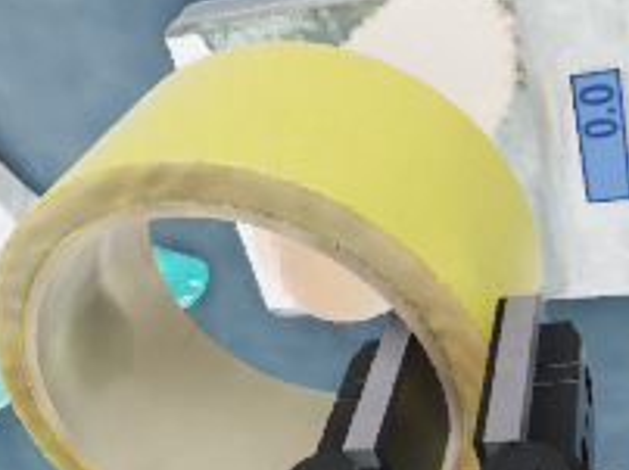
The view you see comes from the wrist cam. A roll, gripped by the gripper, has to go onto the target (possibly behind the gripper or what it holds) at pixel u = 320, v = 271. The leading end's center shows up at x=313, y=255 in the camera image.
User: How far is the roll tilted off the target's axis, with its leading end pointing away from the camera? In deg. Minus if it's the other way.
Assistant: 4
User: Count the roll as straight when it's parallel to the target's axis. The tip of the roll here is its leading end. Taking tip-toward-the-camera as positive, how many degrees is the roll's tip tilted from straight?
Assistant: -4 degrees
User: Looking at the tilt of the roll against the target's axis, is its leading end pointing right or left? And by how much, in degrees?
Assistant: Right, 2°
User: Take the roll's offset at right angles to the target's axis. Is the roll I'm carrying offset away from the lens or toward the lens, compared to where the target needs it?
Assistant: It's offset toward the lens.
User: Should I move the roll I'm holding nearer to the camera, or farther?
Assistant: I should move it farther.
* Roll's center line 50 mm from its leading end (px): x=238, y=397
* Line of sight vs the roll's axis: 37°
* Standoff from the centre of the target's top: 12.2 mm
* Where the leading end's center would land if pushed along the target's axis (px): x=327, y=224
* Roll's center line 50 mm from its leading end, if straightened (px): x=242, y=411
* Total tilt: 4°
